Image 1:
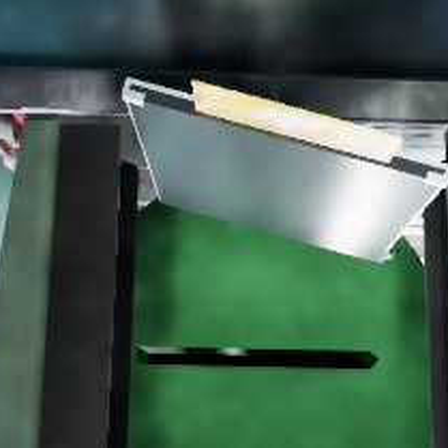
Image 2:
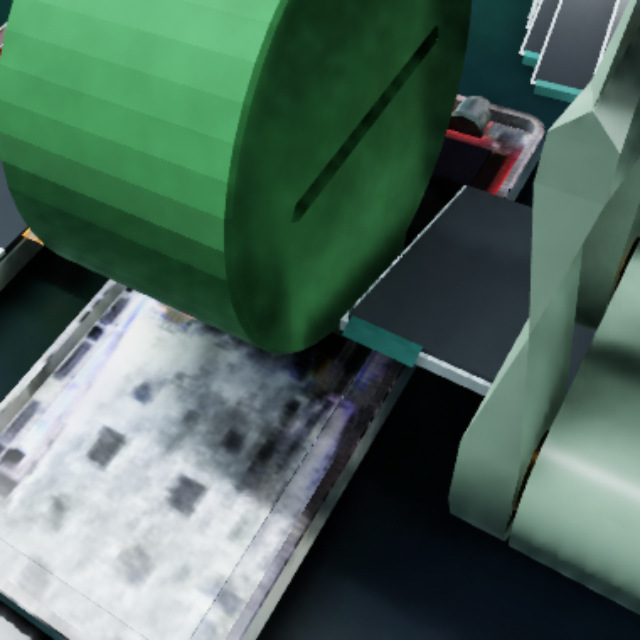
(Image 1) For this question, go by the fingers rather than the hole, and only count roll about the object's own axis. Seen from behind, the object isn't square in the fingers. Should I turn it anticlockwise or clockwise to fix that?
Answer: anticlockwise
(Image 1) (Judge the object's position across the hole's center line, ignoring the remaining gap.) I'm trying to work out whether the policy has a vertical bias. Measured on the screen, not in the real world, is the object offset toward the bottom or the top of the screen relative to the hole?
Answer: Top
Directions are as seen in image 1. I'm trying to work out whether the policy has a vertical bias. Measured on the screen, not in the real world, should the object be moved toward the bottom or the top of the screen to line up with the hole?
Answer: Bottom
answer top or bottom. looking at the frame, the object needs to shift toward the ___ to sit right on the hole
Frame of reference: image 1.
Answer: bottom
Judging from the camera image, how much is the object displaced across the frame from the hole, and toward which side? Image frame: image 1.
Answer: 3 mm toward the right
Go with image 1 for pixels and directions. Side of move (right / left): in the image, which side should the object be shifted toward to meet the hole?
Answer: Left
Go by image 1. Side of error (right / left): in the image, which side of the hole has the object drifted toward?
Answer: Right
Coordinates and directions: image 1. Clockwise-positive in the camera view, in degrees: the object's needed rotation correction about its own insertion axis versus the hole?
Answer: -14°
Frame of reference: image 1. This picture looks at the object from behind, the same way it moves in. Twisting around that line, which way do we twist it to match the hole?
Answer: Counterclockwise.
